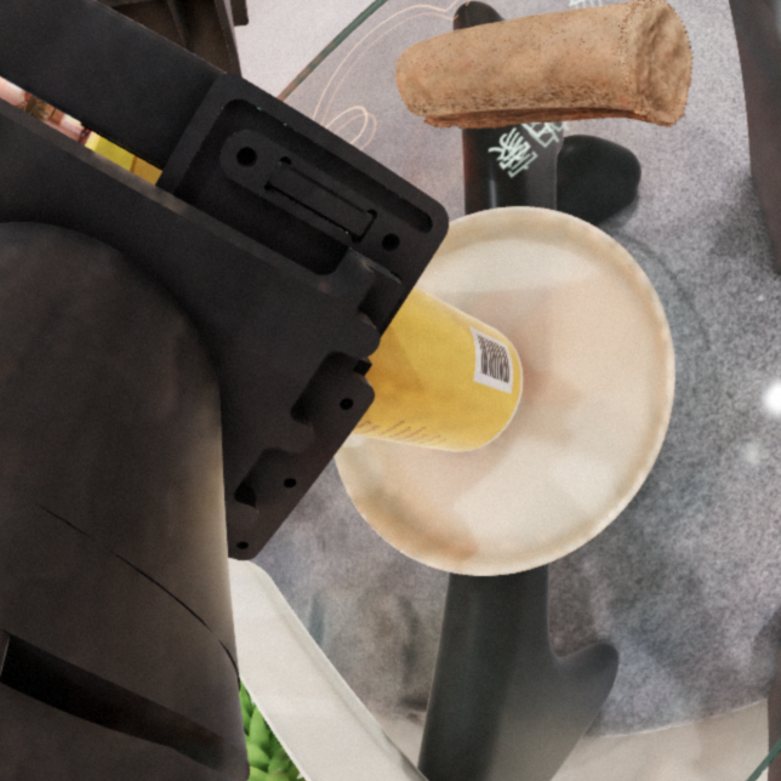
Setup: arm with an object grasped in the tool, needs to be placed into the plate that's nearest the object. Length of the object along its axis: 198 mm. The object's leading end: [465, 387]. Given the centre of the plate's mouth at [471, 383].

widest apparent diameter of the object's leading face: 128 px
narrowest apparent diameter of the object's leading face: 103 px
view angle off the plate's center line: 30 deg
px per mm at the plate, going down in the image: 2.0
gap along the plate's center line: 4 mm
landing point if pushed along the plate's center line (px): [470, 388]
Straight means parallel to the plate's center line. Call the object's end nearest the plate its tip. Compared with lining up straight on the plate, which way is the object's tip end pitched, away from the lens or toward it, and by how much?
Toward the lens, 5°
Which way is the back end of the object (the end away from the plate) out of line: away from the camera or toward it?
Away from the camera
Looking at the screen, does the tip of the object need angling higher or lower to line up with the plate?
Higher
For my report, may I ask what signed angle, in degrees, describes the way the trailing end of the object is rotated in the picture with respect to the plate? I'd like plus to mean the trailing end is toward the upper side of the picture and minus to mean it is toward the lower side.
+2°
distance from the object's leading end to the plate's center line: 3 mm
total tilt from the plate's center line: 5 deg
